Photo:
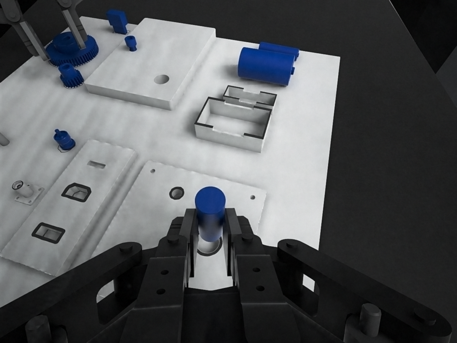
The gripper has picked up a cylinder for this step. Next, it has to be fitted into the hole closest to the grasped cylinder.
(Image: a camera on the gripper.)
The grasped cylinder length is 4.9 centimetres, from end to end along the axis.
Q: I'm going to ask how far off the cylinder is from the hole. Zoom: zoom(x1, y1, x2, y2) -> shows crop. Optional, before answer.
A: zoom(160, 170, 270, 280)
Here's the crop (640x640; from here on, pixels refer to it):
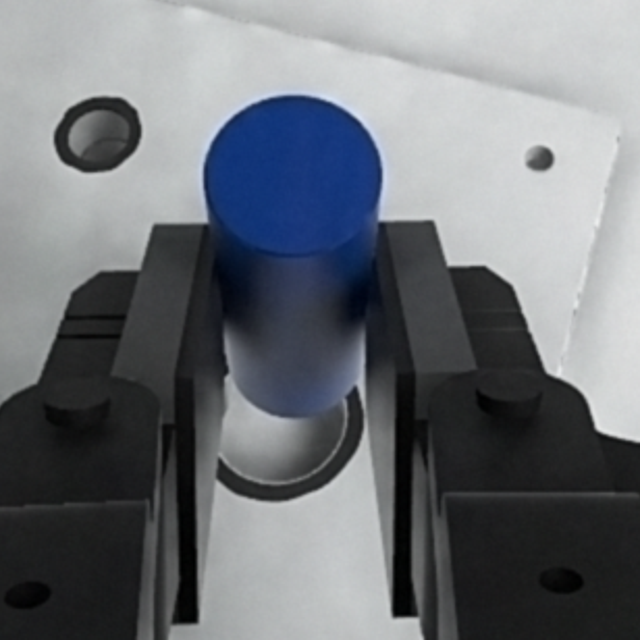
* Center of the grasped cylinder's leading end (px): (295, 351)
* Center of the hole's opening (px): (278, 416)
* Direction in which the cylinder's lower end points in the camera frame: [-0.05, 0.52, 0.85]
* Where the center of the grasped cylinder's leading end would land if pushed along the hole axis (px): (306, 410)
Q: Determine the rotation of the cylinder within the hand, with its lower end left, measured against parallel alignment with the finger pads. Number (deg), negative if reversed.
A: 0
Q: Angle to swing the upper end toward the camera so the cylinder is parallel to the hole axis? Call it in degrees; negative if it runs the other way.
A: -4
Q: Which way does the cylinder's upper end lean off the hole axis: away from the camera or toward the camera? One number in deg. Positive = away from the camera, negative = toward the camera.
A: -4
